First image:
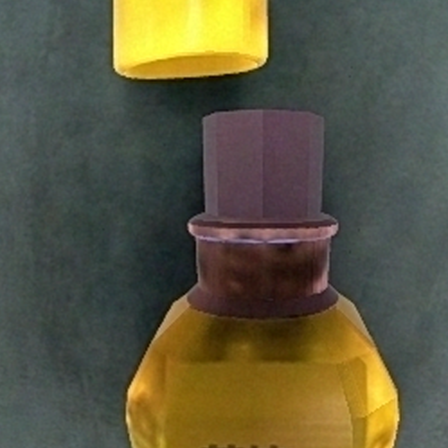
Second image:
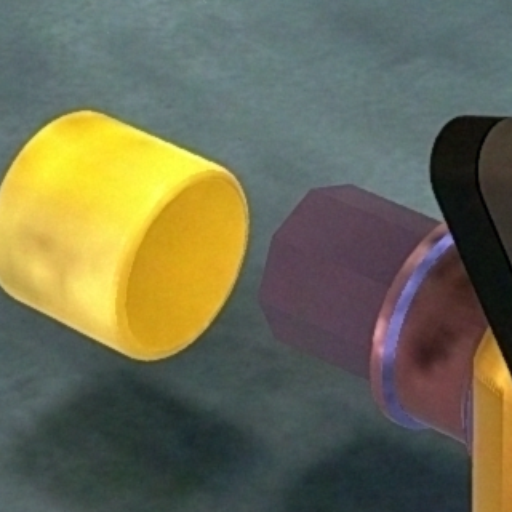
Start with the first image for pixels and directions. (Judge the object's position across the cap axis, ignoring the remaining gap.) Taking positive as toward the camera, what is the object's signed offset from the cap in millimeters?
-0.6 mm

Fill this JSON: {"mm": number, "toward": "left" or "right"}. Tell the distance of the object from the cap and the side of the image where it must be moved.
{"mm": 14.2, "toward": "left"}

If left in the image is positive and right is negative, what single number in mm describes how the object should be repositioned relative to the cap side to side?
+14.2 mm

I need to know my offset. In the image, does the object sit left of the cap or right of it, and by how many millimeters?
Right of it, 14.2 mm
